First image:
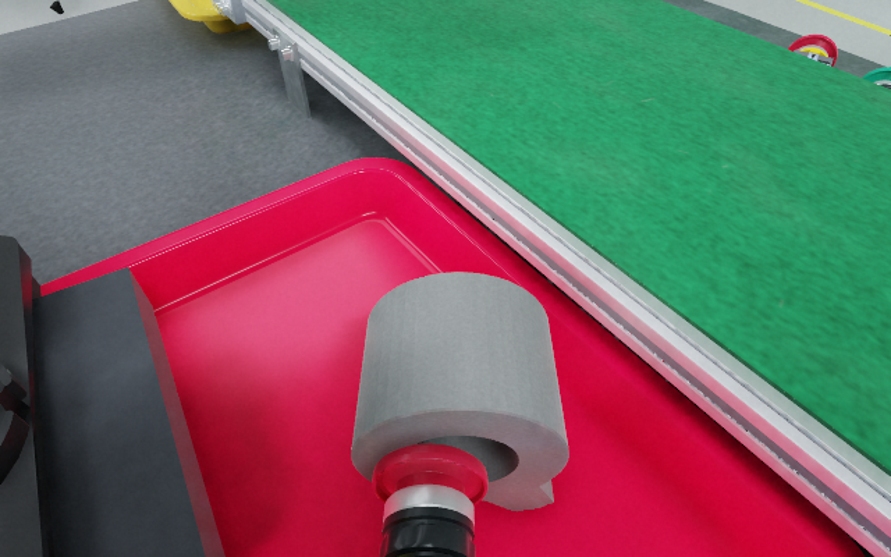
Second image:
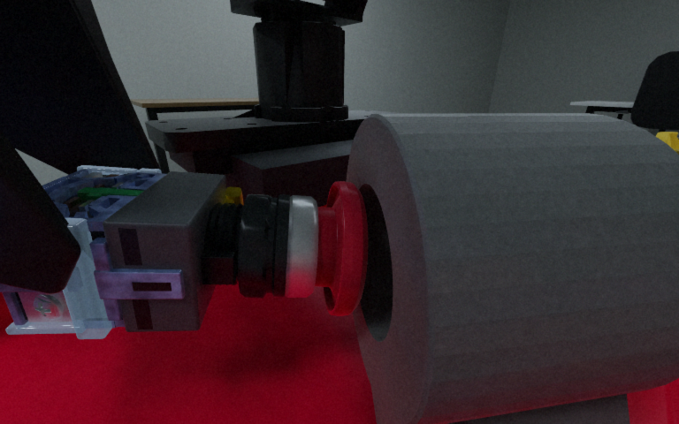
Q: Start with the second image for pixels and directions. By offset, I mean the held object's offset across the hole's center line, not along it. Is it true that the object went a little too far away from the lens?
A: Yes
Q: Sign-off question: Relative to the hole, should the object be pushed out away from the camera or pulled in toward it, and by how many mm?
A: In toward the camera, 9.5 mm
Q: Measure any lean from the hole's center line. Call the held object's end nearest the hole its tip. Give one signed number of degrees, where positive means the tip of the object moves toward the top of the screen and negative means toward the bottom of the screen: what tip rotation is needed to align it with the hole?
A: 5
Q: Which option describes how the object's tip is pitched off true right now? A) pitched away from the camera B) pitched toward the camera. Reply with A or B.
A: A
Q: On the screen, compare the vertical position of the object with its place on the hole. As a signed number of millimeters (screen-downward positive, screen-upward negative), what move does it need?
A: +3.7 mm
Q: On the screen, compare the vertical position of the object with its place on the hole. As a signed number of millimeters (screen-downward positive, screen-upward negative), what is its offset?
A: -3.7 mm
